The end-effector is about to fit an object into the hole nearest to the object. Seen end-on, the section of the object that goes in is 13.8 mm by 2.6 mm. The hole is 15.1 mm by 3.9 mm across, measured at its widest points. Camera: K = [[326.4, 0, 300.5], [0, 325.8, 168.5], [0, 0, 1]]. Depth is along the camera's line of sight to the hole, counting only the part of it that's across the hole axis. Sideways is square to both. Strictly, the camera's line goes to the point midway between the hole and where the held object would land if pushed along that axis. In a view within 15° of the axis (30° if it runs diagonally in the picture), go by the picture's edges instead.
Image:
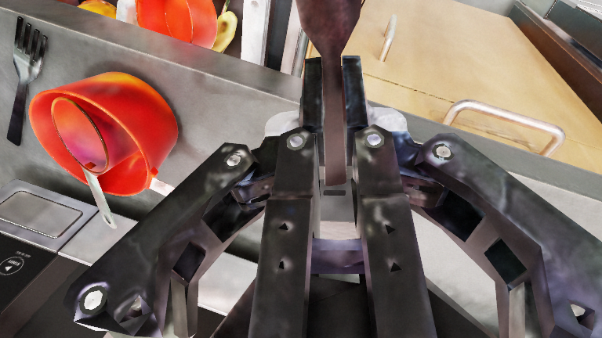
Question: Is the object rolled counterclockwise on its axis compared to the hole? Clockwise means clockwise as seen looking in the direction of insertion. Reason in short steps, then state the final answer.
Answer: Across its leading end, its midline runs from [325, 185] to [345, 182]
Matched to the hole, that would run from [325, 183] to [346, 185]
So it's rolled about 16° counterclockwise
Answer: yes
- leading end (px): [335, 184]
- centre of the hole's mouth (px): [334, 192]
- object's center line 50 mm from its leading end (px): [333, 135]
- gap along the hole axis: 11.1 mm
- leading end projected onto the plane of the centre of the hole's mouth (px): [339, 191]
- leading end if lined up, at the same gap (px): [330, 185]
